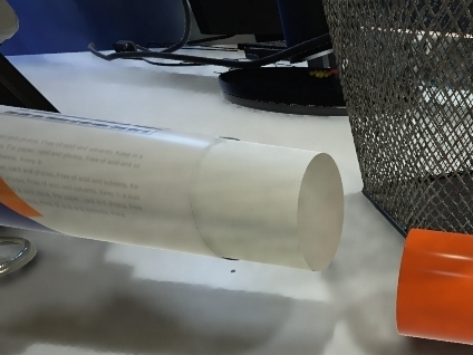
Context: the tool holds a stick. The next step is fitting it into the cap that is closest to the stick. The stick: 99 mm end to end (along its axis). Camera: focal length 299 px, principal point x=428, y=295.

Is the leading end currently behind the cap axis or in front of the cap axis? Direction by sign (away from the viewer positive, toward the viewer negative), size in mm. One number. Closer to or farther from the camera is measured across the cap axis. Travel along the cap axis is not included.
-11.9
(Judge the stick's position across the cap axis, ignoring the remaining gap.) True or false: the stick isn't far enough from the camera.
True
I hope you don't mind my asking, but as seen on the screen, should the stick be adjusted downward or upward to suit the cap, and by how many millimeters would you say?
Downward, 13.3 mm
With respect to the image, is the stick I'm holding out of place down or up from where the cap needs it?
up
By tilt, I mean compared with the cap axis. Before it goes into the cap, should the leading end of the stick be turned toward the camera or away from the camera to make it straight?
toward
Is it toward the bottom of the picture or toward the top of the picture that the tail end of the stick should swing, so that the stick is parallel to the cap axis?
down
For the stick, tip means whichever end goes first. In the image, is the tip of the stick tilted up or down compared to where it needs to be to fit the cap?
down
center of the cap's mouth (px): x=406, y=281
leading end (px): x=324, y=215
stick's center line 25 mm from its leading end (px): x=213, y=198
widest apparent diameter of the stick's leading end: 119 px
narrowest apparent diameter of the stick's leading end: 47 px
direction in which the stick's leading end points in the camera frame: [0.99, 0.15, -0.03]
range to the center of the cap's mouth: 7.8 cm
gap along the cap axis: 17.8 mm
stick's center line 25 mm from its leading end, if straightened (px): x=216, y=202
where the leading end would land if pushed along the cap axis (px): x=405, y=224
